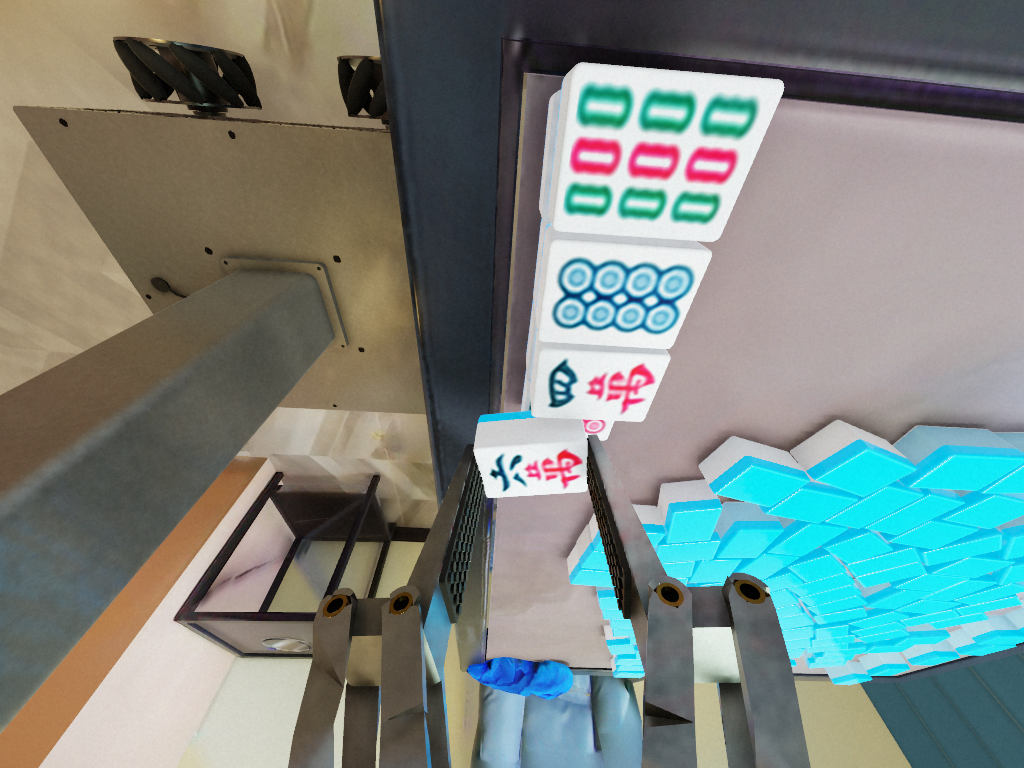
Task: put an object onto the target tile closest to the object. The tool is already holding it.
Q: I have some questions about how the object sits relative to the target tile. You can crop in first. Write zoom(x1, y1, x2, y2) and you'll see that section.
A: zoom(370, 320, 650, 600)
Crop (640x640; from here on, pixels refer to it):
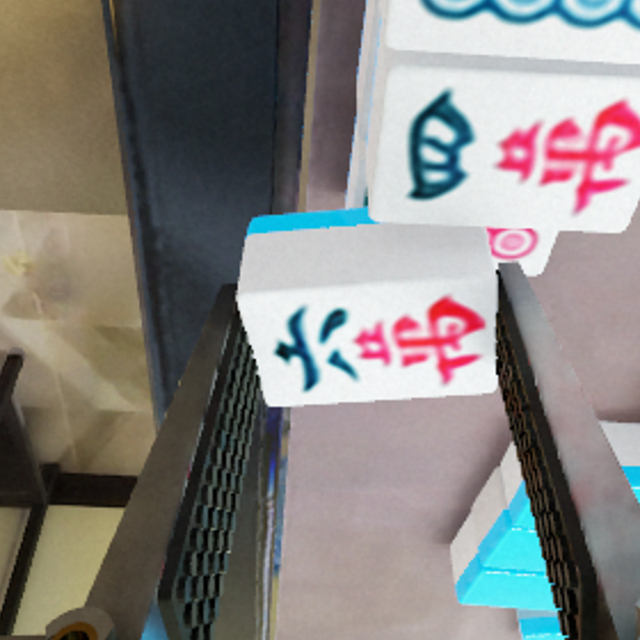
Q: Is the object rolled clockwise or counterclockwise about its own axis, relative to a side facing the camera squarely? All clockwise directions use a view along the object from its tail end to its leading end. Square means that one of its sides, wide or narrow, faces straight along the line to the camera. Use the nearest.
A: counterclockwise
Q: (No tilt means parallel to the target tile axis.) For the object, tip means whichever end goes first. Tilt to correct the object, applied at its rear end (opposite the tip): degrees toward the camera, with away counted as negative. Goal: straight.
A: -3.7°
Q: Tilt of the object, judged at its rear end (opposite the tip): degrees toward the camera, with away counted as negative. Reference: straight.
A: 3.7°
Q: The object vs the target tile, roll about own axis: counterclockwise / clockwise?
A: counterclockwise
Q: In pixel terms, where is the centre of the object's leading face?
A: (369, 262)
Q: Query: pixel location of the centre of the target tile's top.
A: (457, 221)
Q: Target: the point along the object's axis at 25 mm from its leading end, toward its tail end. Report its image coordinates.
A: (372, 346)
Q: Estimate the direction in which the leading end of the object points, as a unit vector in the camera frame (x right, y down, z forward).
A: [0.02, -0.57, 0.82]
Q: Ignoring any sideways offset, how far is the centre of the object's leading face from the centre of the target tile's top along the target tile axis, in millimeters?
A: 10.3 mm
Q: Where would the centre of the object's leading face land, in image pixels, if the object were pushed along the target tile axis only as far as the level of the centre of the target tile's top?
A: (367, 230)
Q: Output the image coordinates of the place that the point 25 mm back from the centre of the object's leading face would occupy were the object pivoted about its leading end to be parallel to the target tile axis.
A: (373, 351)
